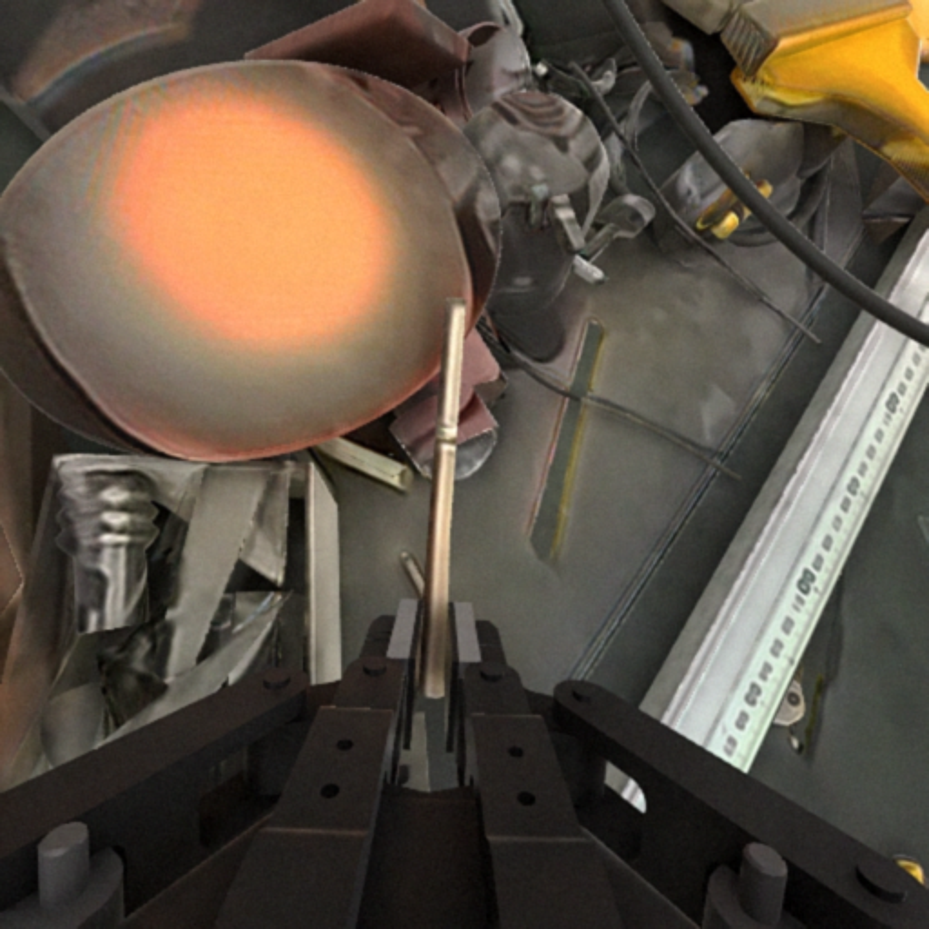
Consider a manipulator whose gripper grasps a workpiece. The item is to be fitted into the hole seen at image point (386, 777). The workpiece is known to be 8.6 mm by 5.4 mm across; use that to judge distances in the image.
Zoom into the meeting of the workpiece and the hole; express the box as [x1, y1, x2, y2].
[300, 590, 590, 880]
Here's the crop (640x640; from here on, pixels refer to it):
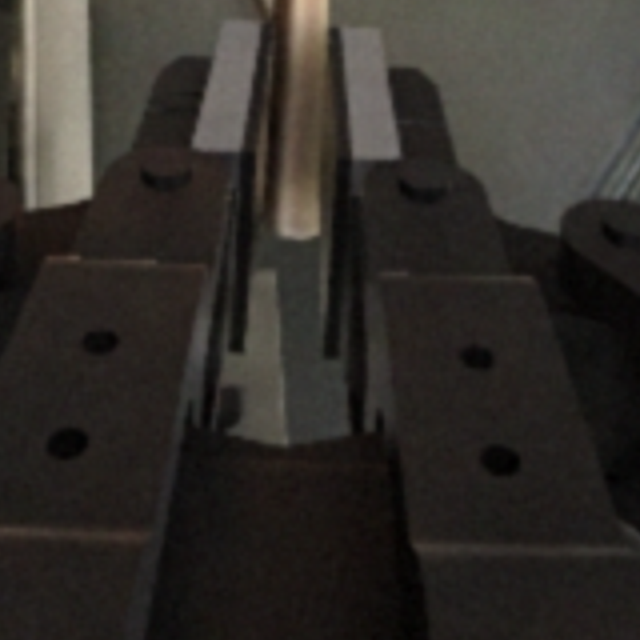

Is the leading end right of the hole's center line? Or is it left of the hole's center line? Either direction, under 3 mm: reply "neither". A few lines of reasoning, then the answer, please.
Leading end at (289, 230), hole at (192, 413)
Gap along the axis ≈ 15.7 mm
Pushed straight in, it lands at (297, 348)
Its miss has a component of 108.9 px right
Scale that way ≈ 7.98 px/mm
Offset = 108.9 / 7.98 = 13.6 mm
So: Right

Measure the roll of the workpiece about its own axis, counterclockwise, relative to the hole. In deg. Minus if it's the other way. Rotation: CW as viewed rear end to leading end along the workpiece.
-1

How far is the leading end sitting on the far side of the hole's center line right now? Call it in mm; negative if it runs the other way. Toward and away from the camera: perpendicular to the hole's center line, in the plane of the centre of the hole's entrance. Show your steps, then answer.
Leading end at (289, 230), hole at (192, 413)
Gap along the axis ≈ 15.7 mm
Pushed straight in, it lands at (297, 348)
Its miss has a component of 49.4 px farther from the camera
Scale that way ≈ 4.51 px/mm
Offset = 49.4 / 4.51 = 11.0 mm
So: 11.0

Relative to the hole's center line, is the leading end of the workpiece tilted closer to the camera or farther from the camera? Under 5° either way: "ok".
ok

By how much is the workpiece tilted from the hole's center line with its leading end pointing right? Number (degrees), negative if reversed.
-7

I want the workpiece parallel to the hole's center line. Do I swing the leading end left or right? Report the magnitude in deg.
Right, 7°

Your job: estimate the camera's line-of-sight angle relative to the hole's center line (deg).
59°

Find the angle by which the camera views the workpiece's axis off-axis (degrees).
65°

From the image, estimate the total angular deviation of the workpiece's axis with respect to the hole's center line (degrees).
7°
